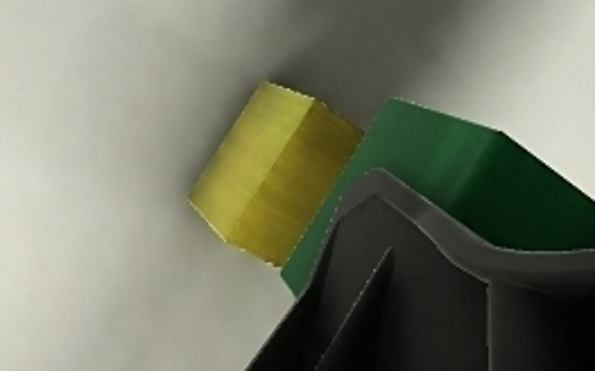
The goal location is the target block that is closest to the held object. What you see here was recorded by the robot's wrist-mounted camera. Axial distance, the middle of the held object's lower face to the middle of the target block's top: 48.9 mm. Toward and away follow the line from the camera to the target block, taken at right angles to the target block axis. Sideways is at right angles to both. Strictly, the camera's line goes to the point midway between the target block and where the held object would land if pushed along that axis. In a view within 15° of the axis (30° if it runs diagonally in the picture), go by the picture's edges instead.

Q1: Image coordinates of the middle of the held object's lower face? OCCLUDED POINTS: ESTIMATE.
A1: (411, 229)
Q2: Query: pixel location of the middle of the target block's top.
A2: (335, 206)
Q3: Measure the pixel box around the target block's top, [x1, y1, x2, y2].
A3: [223, 97, 430, 304]
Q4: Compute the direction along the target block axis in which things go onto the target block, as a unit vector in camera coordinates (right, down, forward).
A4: [-0.55, -0.22, 0.81]
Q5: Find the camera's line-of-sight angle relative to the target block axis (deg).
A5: 29
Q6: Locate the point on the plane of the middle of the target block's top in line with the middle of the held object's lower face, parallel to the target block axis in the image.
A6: (334, 183)
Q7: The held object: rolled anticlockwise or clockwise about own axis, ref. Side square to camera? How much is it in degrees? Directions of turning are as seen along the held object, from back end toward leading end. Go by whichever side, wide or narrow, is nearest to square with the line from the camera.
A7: 4 degrees anticlockwise
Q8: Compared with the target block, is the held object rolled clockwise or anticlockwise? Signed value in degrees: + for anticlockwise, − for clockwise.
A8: 1
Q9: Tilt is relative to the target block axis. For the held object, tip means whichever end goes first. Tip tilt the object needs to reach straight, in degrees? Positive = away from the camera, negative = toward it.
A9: -4°
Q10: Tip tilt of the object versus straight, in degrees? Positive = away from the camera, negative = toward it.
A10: +4°
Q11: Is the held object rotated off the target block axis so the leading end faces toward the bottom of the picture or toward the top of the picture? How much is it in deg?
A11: 3 degrees up
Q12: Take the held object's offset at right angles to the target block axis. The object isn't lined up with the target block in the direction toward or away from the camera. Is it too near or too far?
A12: Too near
